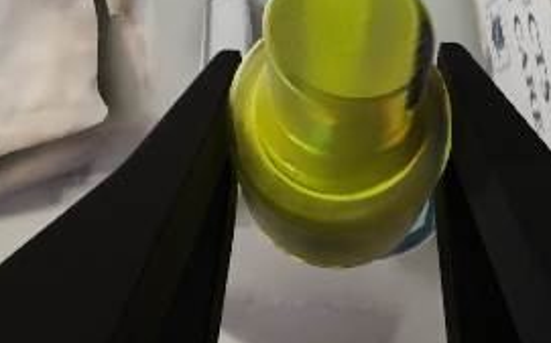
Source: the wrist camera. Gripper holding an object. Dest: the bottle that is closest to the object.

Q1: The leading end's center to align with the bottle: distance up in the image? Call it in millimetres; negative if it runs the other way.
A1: -4

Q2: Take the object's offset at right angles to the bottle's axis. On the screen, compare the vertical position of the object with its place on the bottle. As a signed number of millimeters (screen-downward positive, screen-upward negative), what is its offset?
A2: -4 mm

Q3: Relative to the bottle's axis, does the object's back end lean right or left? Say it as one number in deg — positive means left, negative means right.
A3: -2

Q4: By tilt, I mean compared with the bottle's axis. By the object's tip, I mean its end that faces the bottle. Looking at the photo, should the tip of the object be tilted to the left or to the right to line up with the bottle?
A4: To the right.

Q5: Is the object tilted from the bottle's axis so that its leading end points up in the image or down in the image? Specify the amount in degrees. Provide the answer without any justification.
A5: down, 15°

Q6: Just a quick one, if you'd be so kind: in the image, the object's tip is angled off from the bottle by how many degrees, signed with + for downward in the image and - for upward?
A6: +15°
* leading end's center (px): (333, 166)
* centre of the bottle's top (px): (377, 187)
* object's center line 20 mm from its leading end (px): (338, 123)
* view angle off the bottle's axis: 4°
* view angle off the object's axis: 15°

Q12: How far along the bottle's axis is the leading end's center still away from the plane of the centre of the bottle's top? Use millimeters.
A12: Can't tell exactly from nearly end-on: roughly 20 to 36 mm. A side view would settle it.
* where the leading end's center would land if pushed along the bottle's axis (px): (333, 166)
